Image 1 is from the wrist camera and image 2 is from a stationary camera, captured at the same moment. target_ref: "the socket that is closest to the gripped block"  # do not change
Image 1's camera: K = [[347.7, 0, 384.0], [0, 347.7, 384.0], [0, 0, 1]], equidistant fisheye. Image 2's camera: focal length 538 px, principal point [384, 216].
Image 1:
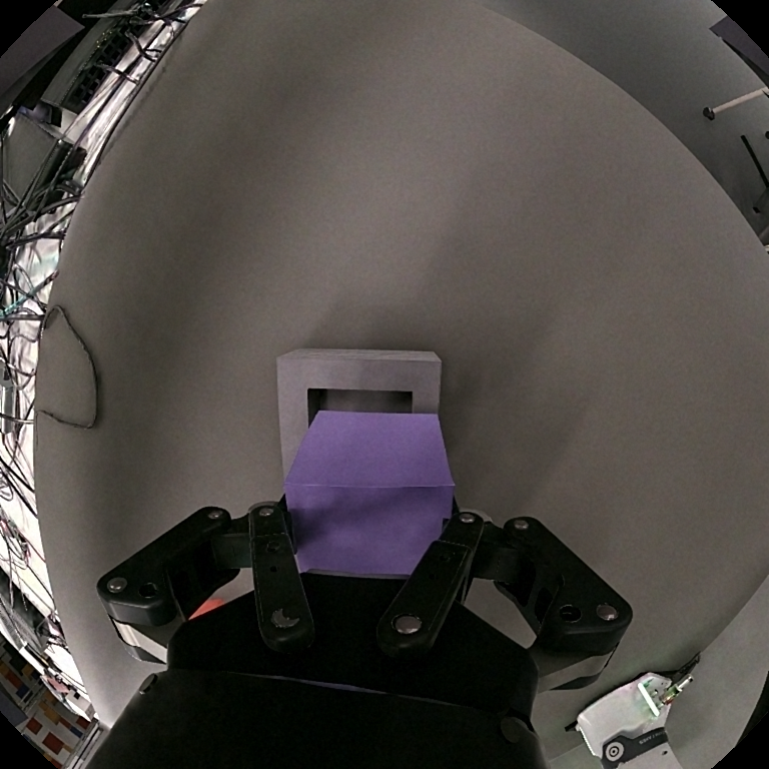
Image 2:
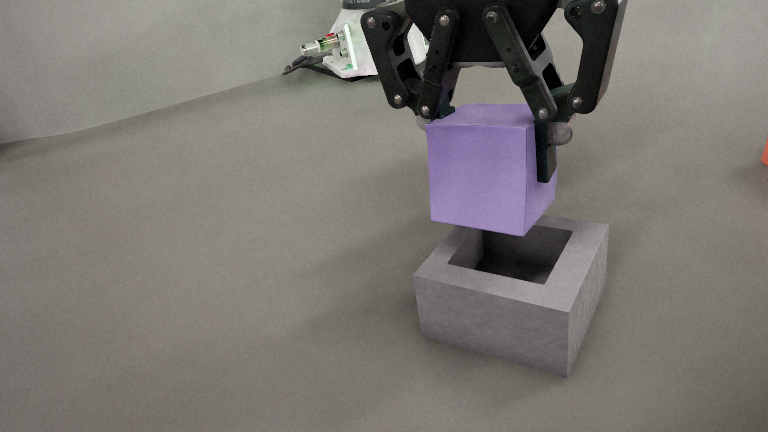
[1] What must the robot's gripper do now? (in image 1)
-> Swing the gripped block's tail end 6.9° toward the viewer, pivoting on its leading end. Move the gripped block 12.7 mm to the left and 1.5 mm toward the viewer. Then slide it straight in.
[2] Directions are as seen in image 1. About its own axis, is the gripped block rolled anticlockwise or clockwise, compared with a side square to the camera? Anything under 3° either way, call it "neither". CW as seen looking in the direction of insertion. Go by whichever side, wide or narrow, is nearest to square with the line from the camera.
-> anticlockwise
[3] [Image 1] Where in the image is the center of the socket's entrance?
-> [360, 439]
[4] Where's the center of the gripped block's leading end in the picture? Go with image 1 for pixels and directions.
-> [378, 462]
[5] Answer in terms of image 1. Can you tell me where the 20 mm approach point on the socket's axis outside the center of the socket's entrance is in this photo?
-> [356, 452]
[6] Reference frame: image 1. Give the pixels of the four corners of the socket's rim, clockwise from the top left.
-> [307, 387], [417, 391], [412, 487], [311, 482]
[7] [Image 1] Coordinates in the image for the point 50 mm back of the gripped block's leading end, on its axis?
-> [370, 524]
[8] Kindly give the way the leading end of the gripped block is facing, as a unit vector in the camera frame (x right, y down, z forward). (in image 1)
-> [0.05, -0.32, 0.95]
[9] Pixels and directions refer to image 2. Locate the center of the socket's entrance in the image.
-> [510, 247]
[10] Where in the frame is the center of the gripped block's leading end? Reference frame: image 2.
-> [492, 210]
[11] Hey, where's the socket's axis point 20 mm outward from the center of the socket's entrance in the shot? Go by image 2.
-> [509, 220]
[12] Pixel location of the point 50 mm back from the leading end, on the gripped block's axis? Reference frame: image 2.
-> [492, 134]
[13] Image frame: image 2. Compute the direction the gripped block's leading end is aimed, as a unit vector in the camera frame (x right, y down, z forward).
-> [0.08, 0.92, 0.40]
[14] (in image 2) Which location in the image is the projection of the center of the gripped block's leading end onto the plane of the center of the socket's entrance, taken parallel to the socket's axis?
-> [494, 240]
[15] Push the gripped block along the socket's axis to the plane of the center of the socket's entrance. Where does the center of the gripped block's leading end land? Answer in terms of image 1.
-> [380, 446]
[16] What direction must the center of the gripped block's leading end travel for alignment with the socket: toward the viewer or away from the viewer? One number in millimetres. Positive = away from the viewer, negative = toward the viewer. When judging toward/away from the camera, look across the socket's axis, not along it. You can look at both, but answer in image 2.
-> -8.3
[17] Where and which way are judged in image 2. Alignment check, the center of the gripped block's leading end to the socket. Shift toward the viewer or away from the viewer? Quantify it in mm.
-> toward, 8.3 mm
